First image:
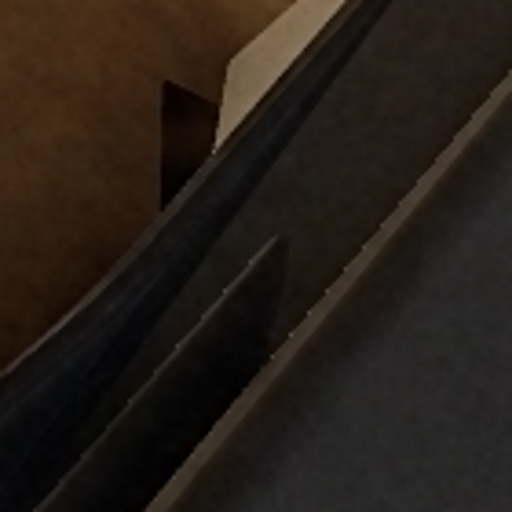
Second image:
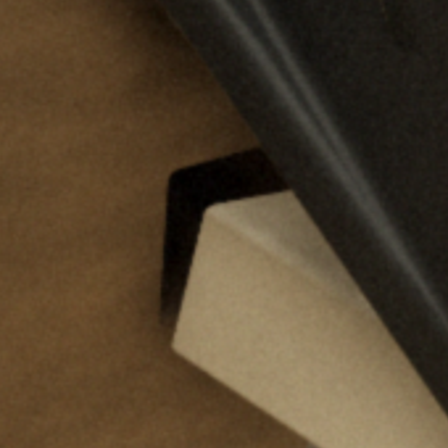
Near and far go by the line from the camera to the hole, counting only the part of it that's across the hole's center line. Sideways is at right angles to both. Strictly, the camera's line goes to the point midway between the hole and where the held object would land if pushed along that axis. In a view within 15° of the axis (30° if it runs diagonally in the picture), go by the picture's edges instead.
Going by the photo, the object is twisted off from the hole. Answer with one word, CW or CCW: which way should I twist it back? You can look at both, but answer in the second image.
CCW

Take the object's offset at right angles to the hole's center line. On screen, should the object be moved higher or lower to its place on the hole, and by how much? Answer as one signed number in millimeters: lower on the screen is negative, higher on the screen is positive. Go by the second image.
+2 mm
